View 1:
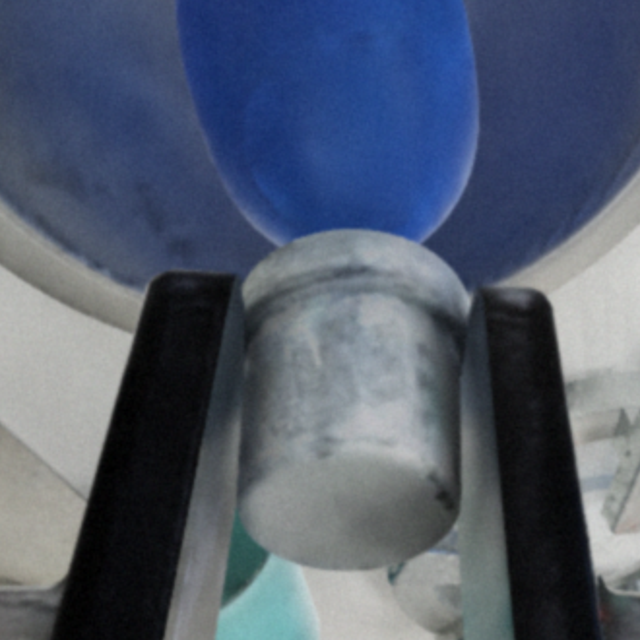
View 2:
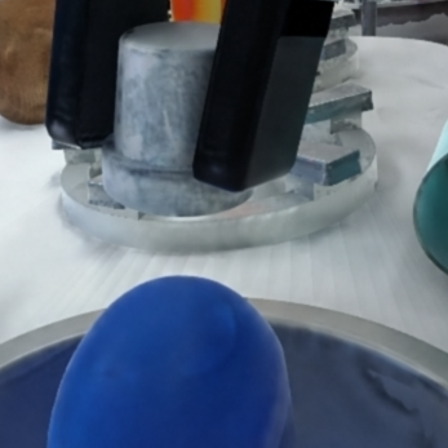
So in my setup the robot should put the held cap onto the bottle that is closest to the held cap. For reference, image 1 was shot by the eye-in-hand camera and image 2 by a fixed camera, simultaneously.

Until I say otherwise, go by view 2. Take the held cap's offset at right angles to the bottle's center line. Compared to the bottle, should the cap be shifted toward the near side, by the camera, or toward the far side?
Toward the near side, 1.1 mm.
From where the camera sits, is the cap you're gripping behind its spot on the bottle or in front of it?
Behind
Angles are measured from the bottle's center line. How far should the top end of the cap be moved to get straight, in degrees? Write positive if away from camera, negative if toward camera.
+3°
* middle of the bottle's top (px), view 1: (359, 191)
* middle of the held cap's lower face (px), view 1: (354, 321)
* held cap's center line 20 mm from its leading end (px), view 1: (351, 473)
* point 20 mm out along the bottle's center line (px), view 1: (381, 290)
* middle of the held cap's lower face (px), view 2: (179, 182)
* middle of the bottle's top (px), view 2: (166, 295)
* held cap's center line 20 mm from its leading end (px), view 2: (182, 63)
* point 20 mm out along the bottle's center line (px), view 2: (153, 193)
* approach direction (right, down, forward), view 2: [0.14, 0.88, 0.44]
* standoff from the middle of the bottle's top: 20.9 mm
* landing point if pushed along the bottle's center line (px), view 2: (190, 290)
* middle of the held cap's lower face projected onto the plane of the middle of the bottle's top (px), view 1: (335, 214)
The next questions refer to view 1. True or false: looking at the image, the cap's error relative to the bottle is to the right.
False
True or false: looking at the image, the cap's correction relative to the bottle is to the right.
True
